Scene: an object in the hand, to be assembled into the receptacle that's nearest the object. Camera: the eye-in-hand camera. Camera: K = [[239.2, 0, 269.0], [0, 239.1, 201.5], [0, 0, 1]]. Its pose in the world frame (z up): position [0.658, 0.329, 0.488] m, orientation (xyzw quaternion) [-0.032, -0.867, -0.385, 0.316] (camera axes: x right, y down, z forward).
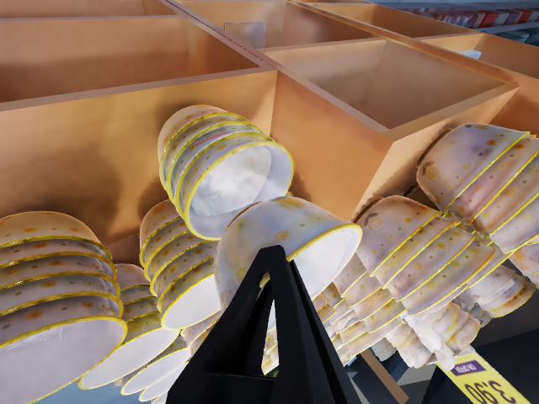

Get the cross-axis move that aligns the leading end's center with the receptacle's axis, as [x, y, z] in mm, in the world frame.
[-13.0, -1.0, 0.0]
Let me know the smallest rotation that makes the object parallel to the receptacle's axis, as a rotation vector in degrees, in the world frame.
[-3, -1, 0]
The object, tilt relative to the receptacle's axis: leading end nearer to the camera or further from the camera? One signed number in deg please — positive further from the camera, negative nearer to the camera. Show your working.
If it were straight, the object would be seen about 62° from end-on
It's seen about 59° from end-on
Its tail end leans 62 - 59 = 3° nearer to the camera, so its leading end points further from the camera
Answer: 3
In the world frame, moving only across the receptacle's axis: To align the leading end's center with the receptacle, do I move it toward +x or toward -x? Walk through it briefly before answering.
Move to the right ≈ 11.6 mm, along [-0.85, -0.52, 0.00]
Move further from the camera ≈ 5.9 mm, along [-0.52, 0.85, 0.00]
x: 11.6 × -0.85 + 5.9 × -0.52 = -12.9 mm
Answer: -x
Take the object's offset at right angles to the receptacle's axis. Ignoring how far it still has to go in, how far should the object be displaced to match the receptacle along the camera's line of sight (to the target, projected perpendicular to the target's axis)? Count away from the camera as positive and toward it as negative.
+5.9 mm
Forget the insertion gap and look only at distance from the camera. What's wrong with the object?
Too close to the camera.
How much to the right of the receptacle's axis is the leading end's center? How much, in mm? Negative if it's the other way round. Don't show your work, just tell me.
-11.6
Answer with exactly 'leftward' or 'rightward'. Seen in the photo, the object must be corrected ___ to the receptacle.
rightward
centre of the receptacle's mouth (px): [245, 197]
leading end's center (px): [253, 227]
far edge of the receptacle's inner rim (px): [262, 219]
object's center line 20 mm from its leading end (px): [266, 243]
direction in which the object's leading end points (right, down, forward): [-0.57, -0.61, 0.55]
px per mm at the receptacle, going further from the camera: 0.6
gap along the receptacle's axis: 34.1 mm
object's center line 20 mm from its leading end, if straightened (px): [266, 243]
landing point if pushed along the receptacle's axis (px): [234, 201]
